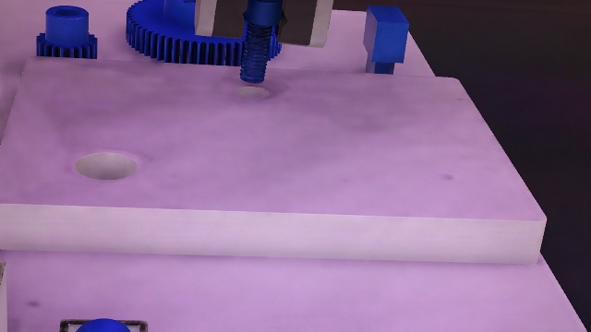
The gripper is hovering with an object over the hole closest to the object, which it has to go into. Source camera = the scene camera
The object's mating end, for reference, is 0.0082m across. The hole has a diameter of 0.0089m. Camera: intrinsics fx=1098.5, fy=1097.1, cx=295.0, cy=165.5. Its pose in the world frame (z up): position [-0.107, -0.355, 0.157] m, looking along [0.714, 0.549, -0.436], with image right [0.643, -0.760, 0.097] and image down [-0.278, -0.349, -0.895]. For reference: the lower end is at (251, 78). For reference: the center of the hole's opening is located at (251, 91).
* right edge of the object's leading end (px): (264, 80)
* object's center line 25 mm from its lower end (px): (262, 5)
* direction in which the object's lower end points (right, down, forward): [-0.15, 0.88, 0.44]
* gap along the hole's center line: 6.1 mm
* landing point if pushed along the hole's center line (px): (250, 95)

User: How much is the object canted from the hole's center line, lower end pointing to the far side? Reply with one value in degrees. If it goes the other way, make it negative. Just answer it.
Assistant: 0.7

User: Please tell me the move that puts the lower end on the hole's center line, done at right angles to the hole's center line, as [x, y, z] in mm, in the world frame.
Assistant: [2.9, 2.0, 0.0]

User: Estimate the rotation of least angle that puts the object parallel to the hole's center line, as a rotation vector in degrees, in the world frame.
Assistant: [-3, -1, 0]

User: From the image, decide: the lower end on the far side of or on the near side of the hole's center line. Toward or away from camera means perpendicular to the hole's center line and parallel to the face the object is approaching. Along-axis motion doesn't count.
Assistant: near side

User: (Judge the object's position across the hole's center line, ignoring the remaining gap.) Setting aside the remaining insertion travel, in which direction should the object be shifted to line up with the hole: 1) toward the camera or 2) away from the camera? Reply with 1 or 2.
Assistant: 2

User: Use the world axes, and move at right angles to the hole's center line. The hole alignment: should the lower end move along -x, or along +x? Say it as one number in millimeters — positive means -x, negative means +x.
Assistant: -2.9

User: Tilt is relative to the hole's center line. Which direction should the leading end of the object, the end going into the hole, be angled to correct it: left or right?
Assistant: right

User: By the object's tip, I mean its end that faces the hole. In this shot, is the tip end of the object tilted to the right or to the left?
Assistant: It's tilted to the left.
